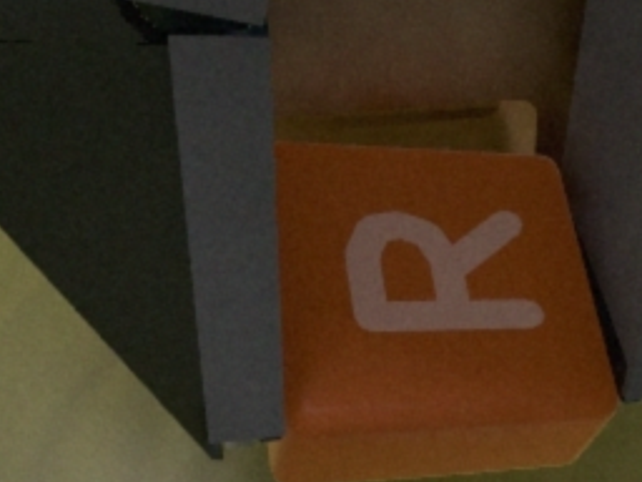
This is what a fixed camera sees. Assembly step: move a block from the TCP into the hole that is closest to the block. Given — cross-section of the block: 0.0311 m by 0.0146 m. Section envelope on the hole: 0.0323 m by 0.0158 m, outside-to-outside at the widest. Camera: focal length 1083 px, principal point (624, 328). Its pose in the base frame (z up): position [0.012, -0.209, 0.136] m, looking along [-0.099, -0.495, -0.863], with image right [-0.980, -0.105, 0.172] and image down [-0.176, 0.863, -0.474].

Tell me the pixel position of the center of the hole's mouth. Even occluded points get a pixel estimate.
(393, 168)
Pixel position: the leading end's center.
(402, 183)
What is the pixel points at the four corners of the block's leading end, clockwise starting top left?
(257, 131), (558, 148), (518, 224), (242, 218)
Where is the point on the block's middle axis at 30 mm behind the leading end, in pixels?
(450, 441)
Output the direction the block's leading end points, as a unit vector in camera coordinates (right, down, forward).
[-0.24, -0.87, 0.44]
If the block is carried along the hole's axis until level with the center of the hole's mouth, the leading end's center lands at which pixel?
(392, 144)
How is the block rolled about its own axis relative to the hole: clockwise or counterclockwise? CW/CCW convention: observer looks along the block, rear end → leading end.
Clockwise
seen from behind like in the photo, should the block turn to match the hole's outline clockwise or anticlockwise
anticlockwise
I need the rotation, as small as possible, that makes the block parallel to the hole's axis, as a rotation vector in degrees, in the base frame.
[14, 5, 0]
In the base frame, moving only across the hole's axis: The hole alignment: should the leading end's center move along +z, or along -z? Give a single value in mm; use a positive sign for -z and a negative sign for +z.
+3.2
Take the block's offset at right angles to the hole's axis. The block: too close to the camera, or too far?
Too close
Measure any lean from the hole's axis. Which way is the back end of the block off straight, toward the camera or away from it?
Away from the camera, by 15°.
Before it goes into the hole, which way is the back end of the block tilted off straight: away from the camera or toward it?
The back end is tilted 15° away from the camera.
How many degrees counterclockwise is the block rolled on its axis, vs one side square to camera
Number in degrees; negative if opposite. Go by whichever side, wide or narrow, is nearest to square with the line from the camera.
-19
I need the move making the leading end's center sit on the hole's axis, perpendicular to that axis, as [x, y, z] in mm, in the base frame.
[-0.2, 0.8, -3.2]
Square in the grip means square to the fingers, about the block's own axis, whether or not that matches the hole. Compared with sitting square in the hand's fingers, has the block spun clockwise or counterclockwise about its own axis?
Clockwise
